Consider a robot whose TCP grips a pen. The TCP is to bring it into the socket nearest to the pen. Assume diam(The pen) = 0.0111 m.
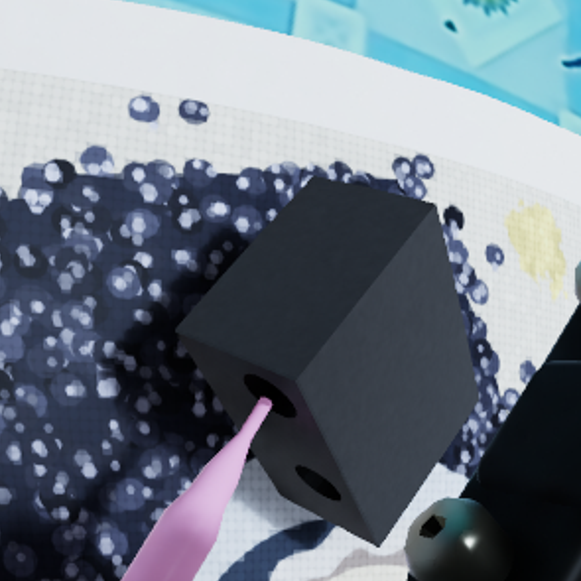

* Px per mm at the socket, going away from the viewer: 1.6
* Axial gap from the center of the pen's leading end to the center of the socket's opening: 1.3 mm
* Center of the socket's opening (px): (269, 396)
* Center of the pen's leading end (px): (266, 401)
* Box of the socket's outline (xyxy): [243, 373, 296, 418]
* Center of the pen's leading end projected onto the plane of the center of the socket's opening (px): (270, 396)
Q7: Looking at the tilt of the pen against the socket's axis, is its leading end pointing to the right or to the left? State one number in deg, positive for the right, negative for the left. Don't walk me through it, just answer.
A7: -6
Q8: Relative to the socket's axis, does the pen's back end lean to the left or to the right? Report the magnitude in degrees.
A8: Right, 6°
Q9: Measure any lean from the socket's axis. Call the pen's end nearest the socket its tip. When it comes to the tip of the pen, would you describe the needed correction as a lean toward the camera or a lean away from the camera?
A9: Toward
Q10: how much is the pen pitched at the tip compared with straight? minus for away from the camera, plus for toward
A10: -8°
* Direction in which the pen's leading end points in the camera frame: [0.47, -0.80, 0.37]
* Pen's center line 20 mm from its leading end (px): (216, 482)
